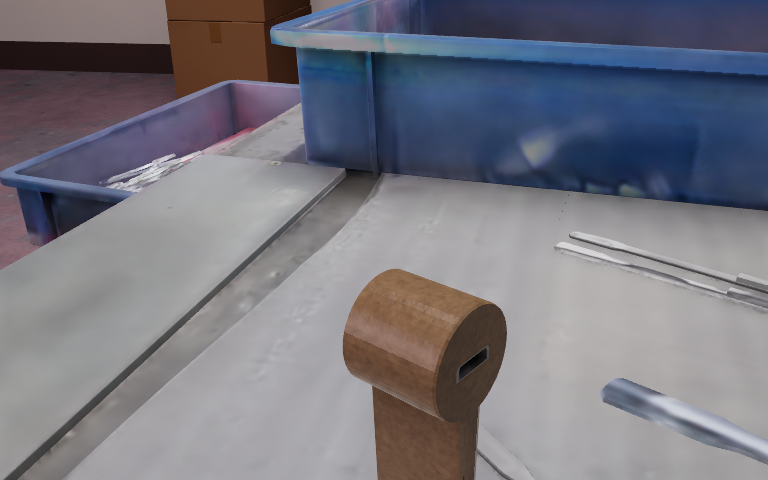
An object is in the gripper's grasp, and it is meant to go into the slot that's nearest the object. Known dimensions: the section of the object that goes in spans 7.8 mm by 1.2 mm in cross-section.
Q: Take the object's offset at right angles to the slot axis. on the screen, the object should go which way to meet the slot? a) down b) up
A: a
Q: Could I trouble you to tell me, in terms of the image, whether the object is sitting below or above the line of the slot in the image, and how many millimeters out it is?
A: Above, 5.4 mm
